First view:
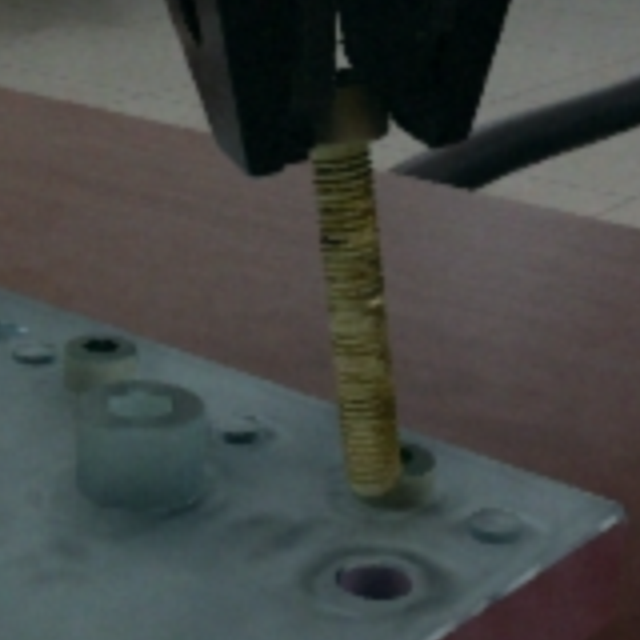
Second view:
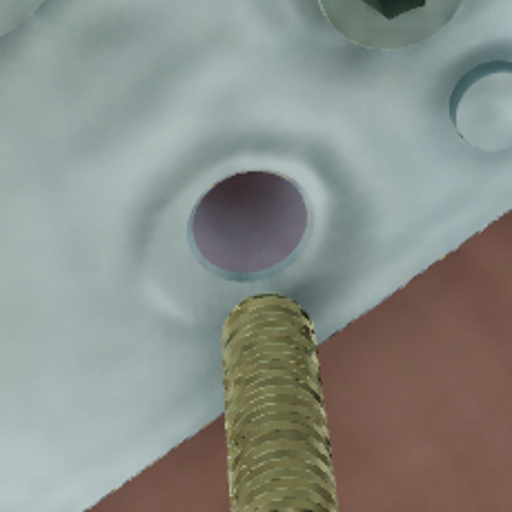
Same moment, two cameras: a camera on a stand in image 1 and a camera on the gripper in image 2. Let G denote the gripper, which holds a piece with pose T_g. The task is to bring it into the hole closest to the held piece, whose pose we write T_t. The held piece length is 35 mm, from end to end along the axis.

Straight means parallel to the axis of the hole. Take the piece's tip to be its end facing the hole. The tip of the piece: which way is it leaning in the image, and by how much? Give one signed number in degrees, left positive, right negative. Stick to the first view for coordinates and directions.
-9°

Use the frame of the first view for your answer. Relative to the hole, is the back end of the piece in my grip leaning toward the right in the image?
No

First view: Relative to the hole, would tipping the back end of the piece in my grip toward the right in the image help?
Yes

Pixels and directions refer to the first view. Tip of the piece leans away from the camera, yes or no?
No

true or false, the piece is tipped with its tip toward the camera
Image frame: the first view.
true
